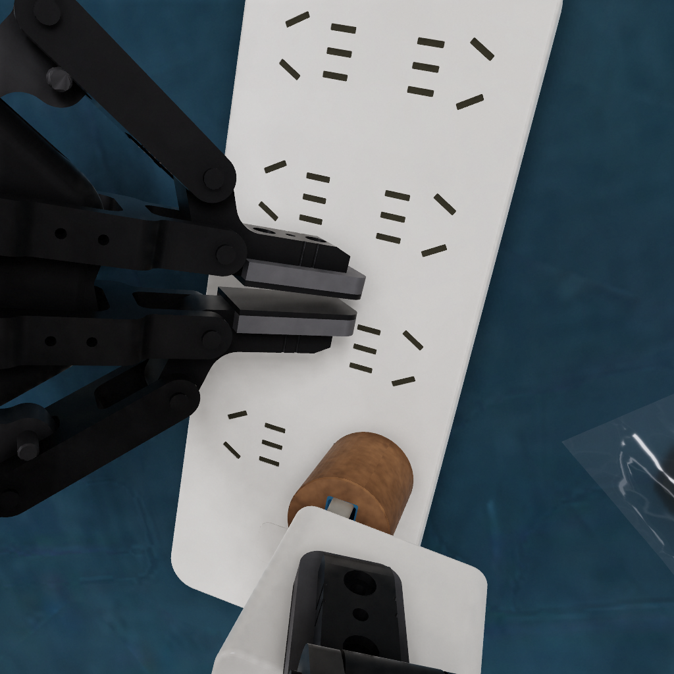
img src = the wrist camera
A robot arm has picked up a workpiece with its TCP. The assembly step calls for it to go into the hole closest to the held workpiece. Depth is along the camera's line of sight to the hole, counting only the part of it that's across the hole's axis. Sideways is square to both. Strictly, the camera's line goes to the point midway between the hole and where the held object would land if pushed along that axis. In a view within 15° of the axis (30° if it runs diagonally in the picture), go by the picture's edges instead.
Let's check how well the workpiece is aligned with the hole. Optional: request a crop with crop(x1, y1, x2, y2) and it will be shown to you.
crop(270, 450, 400, 580)
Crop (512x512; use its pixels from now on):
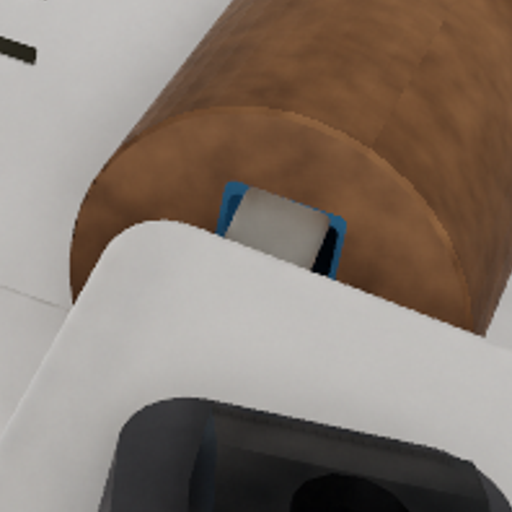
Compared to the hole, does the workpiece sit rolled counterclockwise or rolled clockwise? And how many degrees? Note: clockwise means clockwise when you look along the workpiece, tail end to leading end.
Clockwise, 4 degrees
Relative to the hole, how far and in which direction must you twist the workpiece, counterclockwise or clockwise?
Twist it 4° counterclockwise.
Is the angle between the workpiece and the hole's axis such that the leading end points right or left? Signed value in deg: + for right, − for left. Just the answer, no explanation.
-4
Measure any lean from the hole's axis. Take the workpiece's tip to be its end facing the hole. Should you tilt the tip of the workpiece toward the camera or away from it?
away
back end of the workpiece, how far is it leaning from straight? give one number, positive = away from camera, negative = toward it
+3°
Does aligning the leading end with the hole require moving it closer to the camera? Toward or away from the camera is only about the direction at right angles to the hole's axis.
No
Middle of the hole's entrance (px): (263, 306)
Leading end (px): (267, 277)
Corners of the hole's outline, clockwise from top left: (230, 191), (339, 228), (296, 419), (190, 381)
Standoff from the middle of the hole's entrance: 3.2 mm
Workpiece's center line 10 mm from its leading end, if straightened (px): (224, 349)
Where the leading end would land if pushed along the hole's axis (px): (280, 256)
